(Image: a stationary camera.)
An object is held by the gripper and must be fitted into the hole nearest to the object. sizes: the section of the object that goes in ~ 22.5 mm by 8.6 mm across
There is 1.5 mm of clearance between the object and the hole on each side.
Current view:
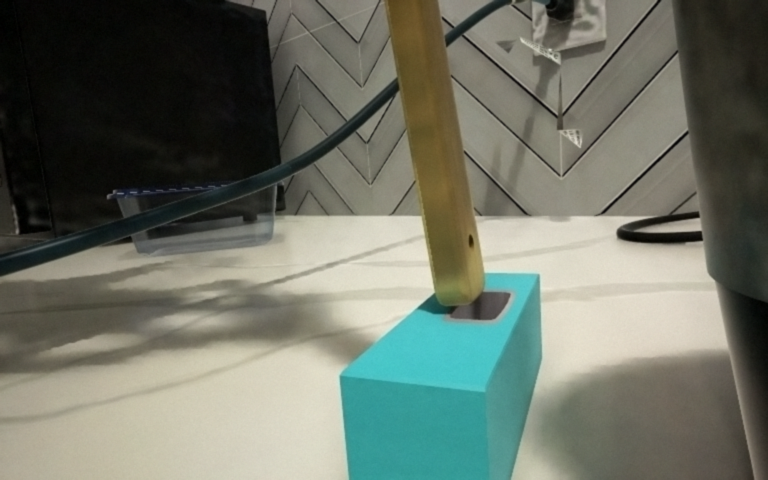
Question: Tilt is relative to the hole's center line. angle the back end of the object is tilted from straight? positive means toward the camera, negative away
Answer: -2°
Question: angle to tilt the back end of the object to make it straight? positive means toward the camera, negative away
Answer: +2°
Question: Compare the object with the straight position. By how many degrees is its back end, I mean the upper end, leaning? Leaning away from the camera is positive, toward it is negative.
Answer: +2°
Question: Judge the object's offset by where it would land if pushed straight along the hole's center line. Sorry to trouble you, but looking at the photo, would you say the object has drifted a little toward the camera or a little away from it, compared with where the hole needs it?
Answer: away
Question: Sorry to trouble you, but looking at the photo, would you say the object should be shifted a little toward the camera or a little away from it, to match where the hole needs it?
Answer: toward
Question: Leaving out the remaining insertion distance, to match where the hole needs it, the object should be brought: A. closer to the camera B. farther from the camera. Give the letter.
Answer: A
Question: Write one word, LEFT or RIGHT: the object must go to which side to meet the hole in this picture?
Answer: RIGHT
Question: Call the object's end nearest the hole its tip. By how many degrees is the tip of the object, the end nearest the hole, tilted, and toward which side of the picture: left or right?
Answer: 6° to the right
